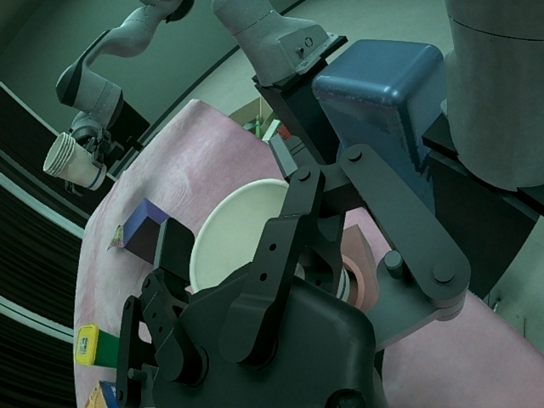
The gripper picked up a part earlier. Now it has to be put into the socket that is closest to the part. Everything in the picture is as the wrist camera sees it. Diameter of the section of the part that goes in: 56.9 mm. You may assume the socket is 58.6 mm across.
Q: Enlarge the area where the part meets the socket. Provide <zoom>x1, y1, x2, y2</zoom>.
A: <zoom>250, 200, 450, 400</zoom>
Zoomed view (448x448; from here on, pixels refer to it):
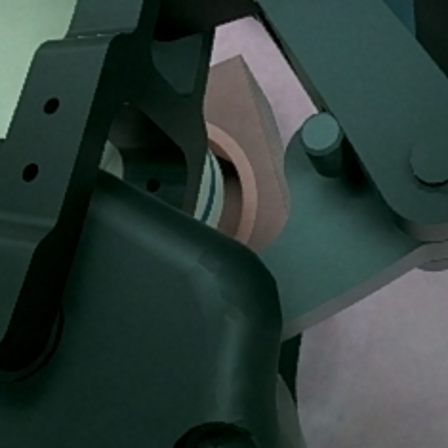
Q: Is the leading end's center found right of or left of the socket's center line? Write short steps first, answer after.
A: Leading end at (147, 201), socket at (160, 207)
Gap along the axis ≈ 14.6 mm
Pushed straight in, it lands at (164, 212)
Its miss has a component of 3.6 px right
Scale that way ≈ 2.76 px/mm
Offset = 3.6 / 2.76 = 1.3 mm
Answer: Right
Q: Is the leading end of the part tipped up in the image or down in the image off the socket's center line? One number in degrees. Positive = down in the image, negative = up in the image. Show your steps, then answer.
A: Leading end at (147, 201)
50 mm back along its center line: (63, 148)
If it were straight, that would be at (67, 149)
The difference has a component of 2.0 px up in the image
At about 3.57 px/mm, that's 2.0 / 3.57 = 0.6 mm
Its rear end leans asin(0.6 / 50) = 1° that way, so its leading end points down in the image
Answer: 1
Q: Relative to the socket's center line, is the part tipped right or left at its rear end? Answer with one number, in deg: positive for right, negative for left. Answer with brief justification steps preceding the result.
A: Leading end at (147, 201)
50 mm back along its center line: (63, 148)
If it were straight, that would be at (67, 149)
The difference has a component of 4.4 px left
At about 3.52 px/mm, that's 4.4 / 3.52 = 1.2 mm
Its rear end leans asin(1.2 / 50) = 1° that way, so its leading end points right
Answer: -1
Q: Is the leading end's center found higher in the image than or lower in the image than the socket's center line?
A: Lower
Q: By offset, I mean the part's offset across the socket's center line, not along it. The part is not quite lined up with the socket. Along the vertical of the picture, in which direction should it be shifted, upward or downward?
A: Upward
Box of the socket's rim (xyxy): [85, 128, 243, 290]
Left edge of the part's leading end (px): (77, 216)
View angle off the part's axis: 30 degrees
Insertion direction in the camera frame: [0.53, 0.52, 0.67]
